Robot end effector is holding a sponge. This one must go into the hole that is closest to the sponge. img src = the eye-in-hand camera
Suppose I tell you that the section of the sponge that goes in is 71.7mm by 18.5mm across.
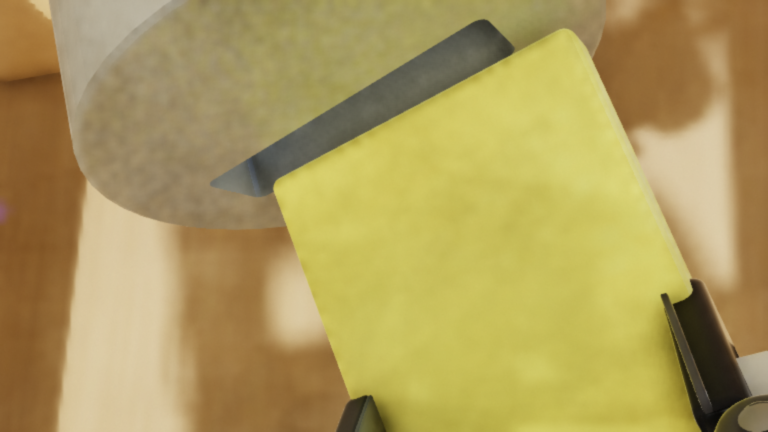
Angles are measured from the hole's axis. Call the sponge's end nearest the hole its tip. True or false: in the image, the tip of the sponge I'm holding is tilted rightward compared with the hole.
False

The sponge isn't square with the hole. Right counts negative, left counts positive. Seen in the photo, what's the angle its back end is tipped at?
-3°

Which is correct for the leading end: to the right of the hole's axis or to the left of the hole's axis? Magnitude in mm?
13.4 mm right

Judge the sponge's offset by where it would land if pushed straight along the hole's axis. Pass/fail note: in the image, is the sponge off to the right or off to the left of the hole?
Off to the right

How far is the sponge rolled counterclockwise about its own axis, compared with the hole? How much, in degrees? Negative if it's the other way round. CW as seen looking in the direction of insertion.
-2

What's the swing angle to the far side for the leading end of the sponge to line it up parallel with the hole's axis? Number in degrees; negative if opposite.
+12
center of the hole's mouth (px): (354, 121)
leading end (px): (418, 113)
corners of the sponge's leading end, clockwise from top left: (267, 181), (566, 21), (582, 40), (308, 182)
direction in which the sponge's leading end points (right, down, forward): [-0.37, -0.92, 0.13]
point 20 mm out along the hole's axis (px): (381, 203)
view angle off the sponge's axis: 76°
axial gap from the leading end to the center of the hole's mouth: 3.8 mm
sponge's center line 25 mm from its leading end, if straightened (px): (456, 219)
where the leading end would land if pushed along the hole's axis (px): (413, 98)
